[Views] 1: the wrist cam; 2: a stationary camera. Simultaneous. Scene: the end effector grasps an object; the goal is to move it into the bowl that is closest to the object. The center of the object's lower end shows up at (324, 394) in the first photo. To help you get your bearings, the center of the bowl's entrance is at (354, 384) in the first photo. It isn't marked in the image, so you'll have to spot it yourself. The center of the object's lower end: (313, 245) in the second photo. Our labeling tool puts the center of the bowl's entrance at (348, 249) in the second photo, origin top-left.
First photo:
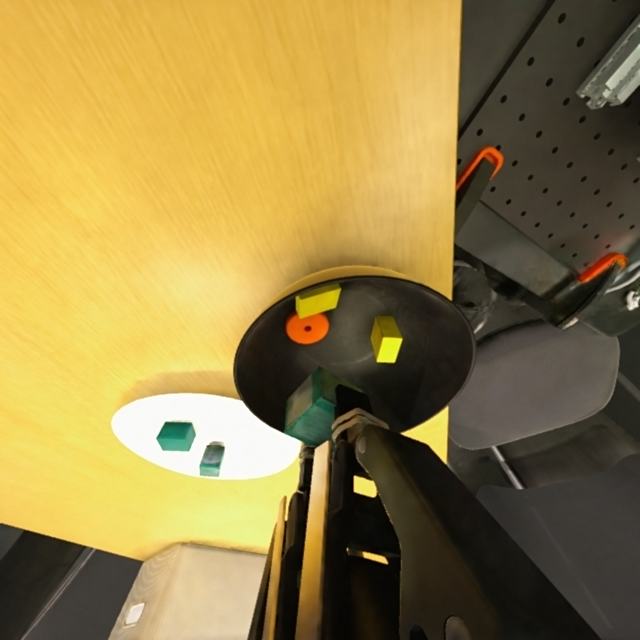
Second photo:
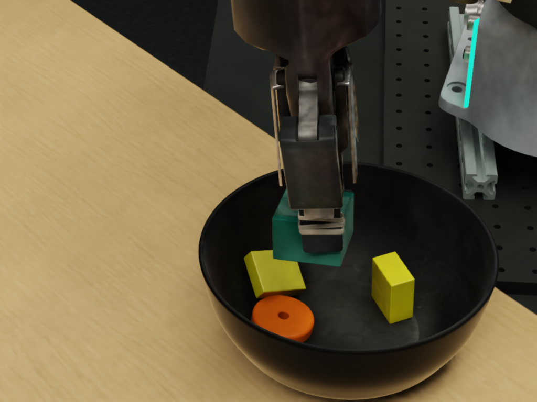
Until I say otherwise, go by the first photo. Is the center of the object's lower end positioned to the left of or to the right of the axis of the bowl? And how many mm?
21.7 mm left

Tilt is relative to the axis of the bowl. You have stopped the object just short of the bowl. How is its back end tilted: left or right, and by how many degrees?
Right, 1.9°

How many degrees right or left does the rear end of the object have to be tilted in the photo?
1.9° left.

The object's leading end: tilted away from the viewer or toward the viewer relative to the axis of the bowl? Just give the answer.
Away

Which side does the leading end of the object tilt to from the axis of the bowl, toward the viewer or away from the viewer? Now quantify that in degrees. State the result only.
6.6° away

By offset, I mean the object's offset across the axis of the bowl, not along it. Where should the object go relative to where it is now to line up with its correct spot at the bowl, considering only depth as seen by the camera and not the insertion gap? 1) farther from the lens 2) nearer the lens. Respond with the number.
1

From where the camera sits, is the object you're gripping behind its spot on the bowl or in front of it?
In front
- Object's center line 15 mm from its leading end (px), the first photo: (326, 412)
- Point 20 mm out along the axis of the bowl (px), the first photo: (358, 408)
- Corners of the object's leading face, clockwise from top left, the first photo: (319, 364), (363, 390), (329, 420), (286, 399)
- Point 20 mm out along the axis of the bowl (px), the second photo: (349, 222)
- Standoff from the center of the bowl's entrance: 9.2 mm
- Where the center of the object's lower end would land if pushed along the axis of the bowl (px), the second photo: (313, 257)
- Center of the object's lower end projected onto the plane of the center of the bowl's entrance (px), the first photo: (324, 384)

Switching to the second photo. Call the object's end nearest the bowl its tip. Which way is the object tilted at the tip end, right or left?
Right

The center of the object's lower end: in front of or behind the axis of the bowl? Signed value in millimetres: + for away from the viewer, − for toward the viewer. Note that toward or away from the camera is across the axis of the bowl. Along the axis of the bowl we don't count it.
-9.5
